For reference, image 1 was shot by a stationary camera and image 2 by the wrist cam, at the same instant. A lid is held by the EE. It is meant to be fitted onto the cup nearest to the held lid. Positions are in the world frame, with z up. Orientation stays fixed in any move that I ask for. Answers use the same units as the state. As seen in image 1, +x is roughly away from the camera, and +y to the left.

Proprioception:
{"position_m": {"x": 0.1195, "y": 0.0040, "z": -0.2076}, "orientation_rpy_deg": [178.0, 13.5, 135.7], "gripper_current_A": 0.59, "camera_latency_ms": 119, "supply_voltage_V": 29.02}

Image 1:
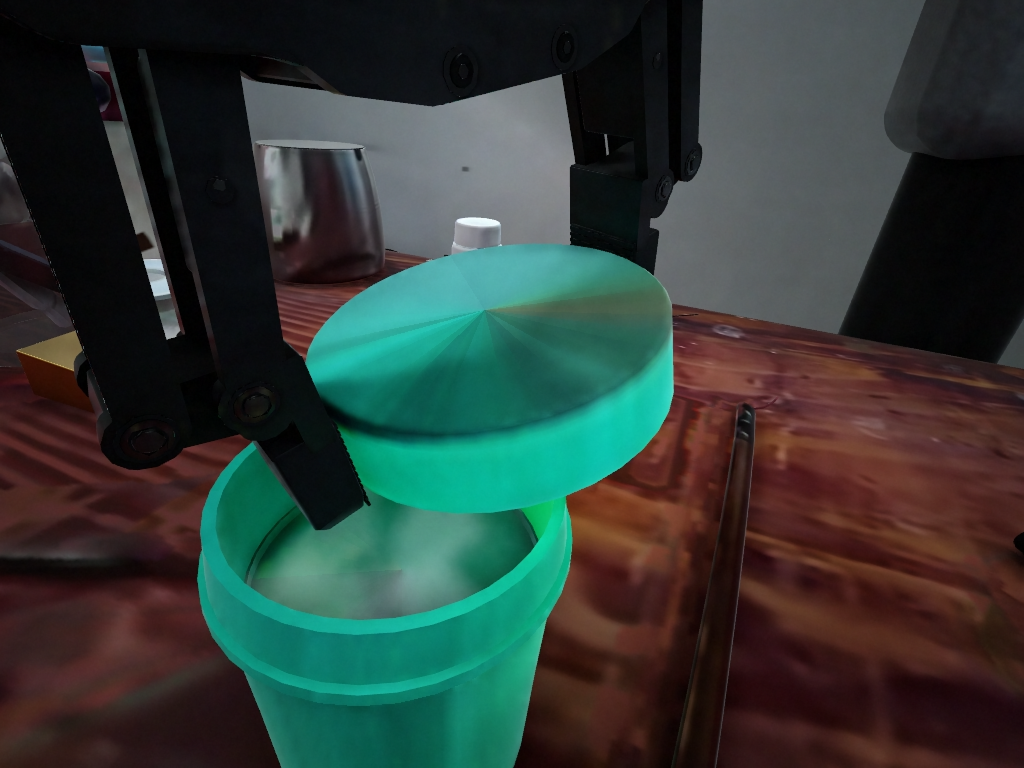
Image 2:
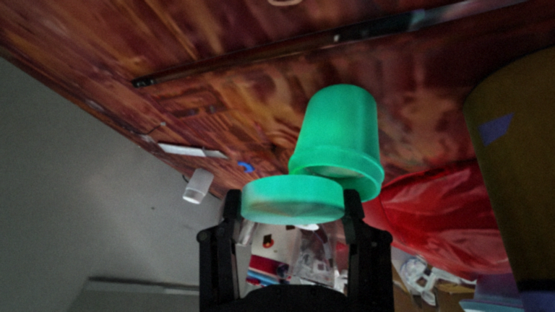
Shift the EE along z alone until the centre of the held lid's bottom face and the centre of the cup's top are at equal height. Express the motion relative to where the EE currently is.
{"x": 0.0000, "y": 0.0000, "z": -0.0105}

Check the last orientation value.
[178.0, 13.5, 135.7]

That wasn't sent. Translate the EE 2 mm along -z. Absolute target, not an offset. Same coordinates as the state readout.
{"x": 0.1195, "y": 0.0040, "z": -0.2096}
